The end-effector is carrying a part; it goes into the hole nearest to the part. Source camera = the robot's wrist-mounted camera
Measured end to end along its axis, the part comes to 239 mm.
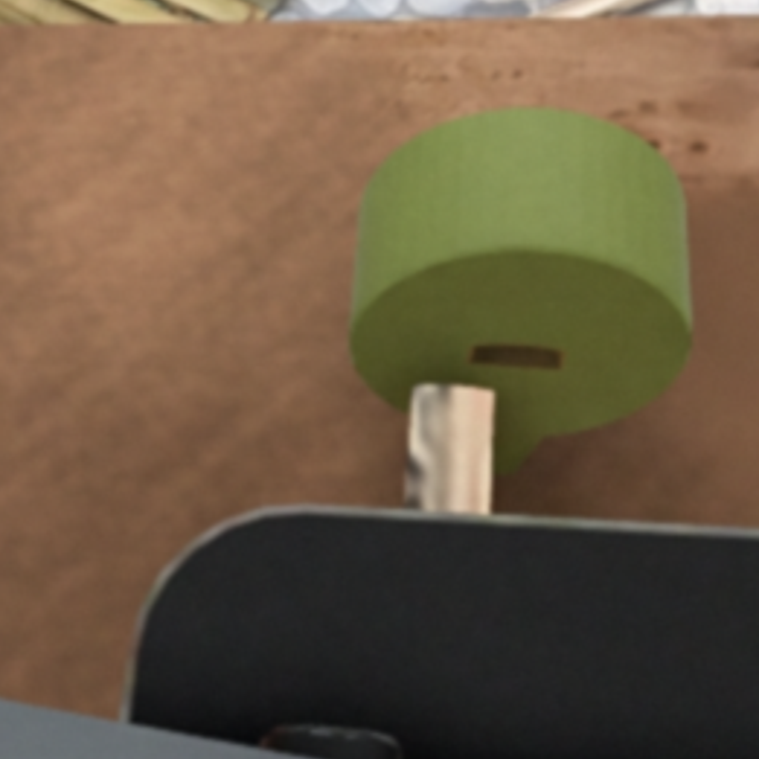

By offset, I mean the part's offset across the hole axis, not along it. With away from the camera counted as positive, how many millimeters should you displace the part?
-7.3 mm
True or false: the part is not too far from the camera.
False
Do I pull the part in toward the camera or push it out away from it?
Pull it in toward the camera, 7.3 mm.
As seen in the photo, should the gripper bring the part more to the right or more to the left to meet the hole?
It should bring it more to the right.
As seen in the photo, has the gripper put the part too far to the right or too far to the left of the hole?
It has put it too far to the left.
